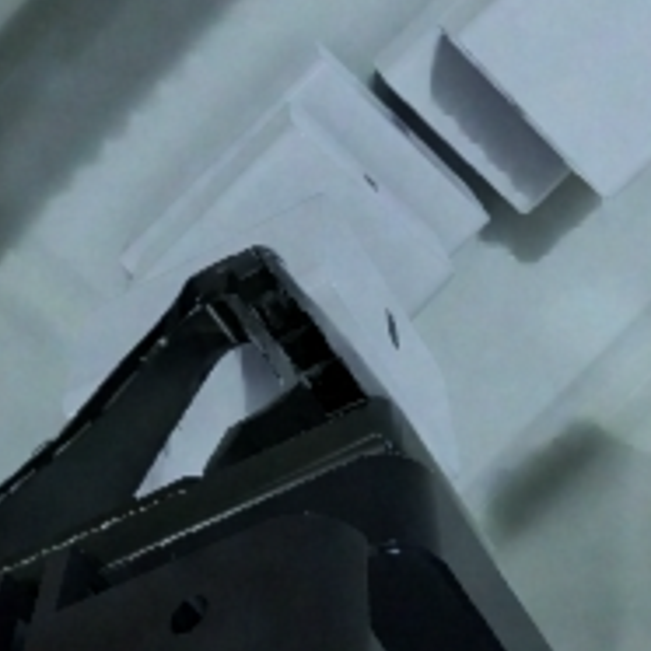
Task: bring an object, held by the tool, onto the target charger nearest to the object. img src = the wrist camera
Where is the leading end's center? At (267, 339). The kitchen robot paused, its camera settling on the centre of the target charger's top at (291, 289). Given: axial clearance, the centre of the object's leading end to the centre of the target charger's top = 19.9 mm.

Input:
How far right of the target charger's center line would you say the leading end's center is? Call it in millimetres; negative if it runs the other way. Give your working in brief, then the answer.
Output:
Leading end at (267, 339), target charger at (291, 289)
Gap along the axis ≈ 19.9 mm
Pushed straight on, it lands at (267, 298)
Its miss has a component of 24.5 px left
Scale that way ≈ 5.82 px/mm
Offset = 24.5 / 5.82 = 4.2 mm
Answer: -4.2
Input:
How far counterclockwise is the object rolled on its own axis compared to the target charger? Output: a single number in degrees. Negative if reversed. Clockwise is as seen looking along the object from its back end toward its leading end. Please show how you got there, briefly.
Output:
Across its leading end, its midline runs from (153, 396) to (385, 281)
Matched to the target charger, that would run from (177, 421) to (362, 254)
So it's rolled about 16° clockwise
Answer: -16
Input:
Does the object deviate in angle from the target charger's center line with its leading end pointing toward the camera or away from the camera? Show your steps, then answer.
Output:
If it were straight, the object would be seen about 21° from end-on
It's seen about 34° from end-on
Its back end leans 34 - 21 = 13° away from the camera, so its leading end points toward the camera
Answer: toward
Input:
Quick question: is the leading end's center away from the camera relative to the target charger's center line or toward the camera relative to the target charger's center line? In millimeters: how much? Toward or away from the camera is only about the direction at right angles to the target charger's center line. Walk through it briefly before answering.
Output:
Leading end at (267, 339), target charger at (291, 289)
Gap along the axis ≈ 19.9 mm
Pushed straight on, it lands at (267, 298)
Its miss has a component of 8.0 px away from the camera
Scale that way ≈ 5.62 px/mm
Offset = 8.0 / 5.62 = 1.4 mm
Answer: away, 1.4 mm
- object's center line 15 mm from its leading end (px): (265, 399)
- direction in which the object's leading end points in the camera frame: [-0.02, -0.35, 0.94]
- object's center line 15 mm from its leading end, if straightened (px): (267, 377)
